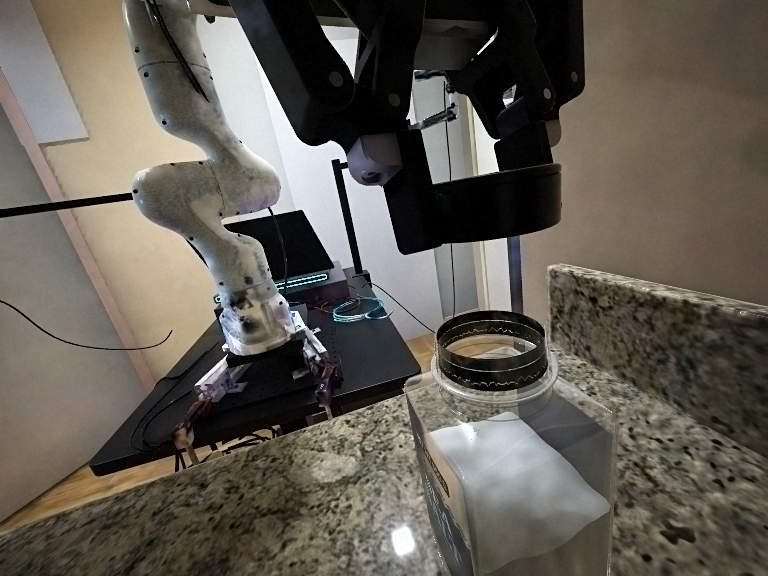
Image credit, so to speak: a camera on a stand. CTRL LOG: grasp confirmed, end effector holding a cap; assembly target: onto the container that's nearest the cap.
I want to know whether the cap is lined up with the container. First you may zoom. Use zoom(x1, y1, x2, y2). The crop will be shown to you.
zoom(330, 80, 650, 400)
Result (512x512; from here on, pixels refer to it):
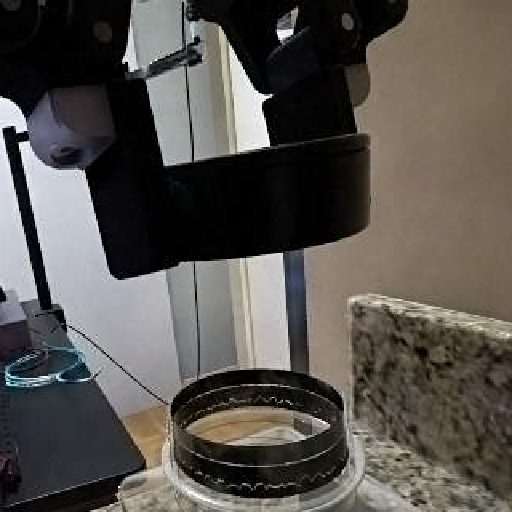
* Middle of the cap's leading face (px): [241, 237]
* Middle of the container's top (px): [252, 401]
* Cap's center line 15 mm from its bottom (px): [237, 174]
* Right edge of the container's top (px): [348, 398]
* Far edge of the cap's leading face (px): [240, 223]
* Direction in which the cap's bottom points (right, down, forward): [0.17, 0.94, 0.29]
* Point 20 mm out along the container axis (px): [246, 335]
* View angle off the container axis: 62°
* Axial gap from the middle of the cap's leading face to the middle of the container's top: 47 mm
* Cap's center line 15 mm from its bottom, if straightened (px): [236, 174]
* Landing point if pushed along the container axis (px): [256, 407]
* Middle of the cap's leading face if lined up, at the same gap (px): [236, 235]
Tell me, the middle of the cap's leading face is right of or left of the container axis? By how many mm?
Right, 1 mm
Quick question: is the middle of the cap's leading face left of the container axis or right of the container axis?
Right
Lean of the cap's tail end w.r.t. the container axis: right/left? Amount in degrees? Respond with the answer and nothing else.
Right, 1°
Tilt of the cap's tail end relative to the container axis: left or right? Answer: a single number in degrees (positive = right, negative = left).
+1
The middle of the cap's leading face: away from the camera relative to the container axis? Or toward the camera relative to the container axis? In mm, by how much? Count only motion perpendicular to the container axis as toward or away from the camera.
Toward, 3 mm
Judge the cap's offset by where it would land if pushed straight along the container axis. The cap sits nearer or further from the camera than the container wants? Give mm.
Nearer, 3 mm.
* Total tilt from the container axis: 1°
